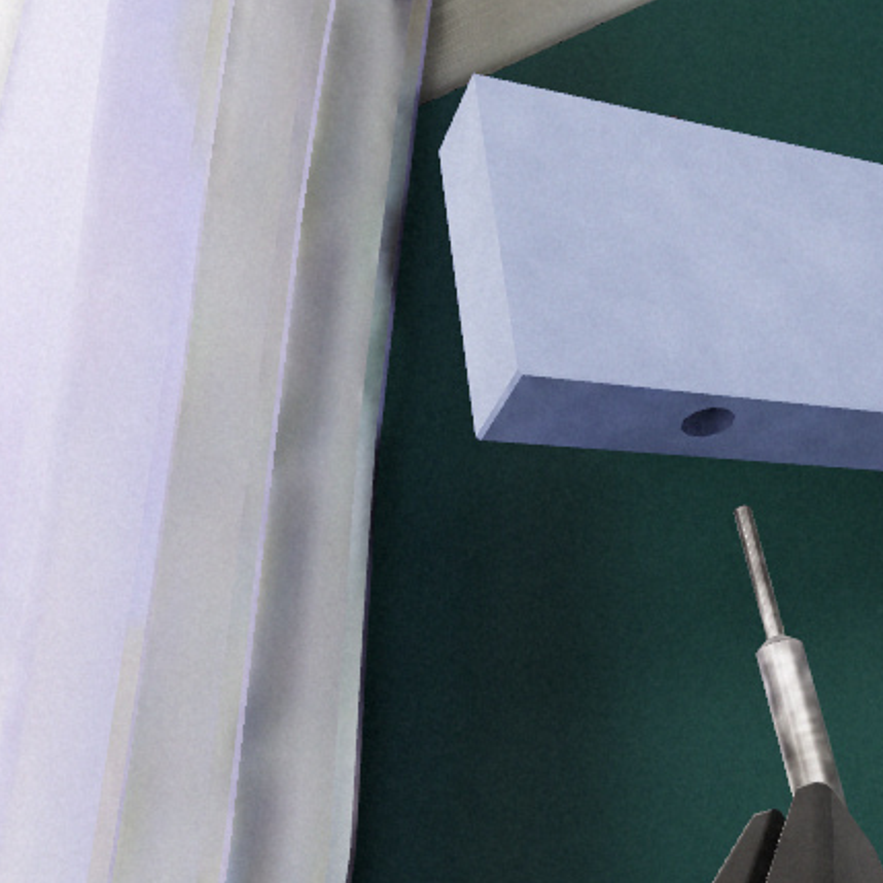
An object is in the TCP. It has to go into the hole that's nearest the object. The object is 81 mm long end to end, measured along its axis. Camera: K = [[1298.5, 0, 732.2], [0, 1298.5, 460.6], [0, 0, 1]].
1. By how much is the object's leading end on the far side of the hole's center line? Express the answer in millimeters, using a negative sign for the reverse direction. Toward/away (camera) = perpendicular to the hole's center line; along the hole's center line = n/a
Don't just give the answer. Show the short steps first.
Leading end at (741, 507), hole at (708, 422)
Gap along the axis ≈ 15.9 mm
Pushed straight in, it lands at (717, 402)
Its miss has a component of 16.8 px toward the camera
Scale that way ≈ 3.62 px/mm
Offset = 16.8 / 3.62 = 4.6 mm
Answer: -4.6

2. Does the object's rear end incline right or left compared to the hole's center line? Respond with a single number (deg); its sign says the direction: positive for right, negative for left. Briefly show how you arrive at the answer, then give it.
Leading end at (741, 507)
30 mm back along its center line: (801, 733)
If it were straight, that would be at (793, 730)
The difference has a component of 8.2 px right
At about 8.37 px/mm, that's 8.2 / 8.37 = 1.0 mm
Its rear end leans asin(1.0 / 30) = 2° that way, so its leading end points left
Answer: +2

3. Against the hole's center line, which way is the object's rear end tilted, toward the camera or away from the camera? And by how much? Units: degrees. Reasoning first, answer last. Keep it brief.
If it were straight, the object would be seen about 65° from end-on
It's seen about 70° from end-on
Its rear end leans 70 - 65 = 5° away from the camera, so its leading end points toward the camera
Answer: Away, 5 degrees

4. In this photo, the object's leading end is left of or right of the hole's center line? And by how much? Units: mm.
Right, 1.8 mm
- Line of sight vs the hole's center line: 61 degrees
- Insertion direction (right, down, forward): [-0.20, -0.87, 0.46]
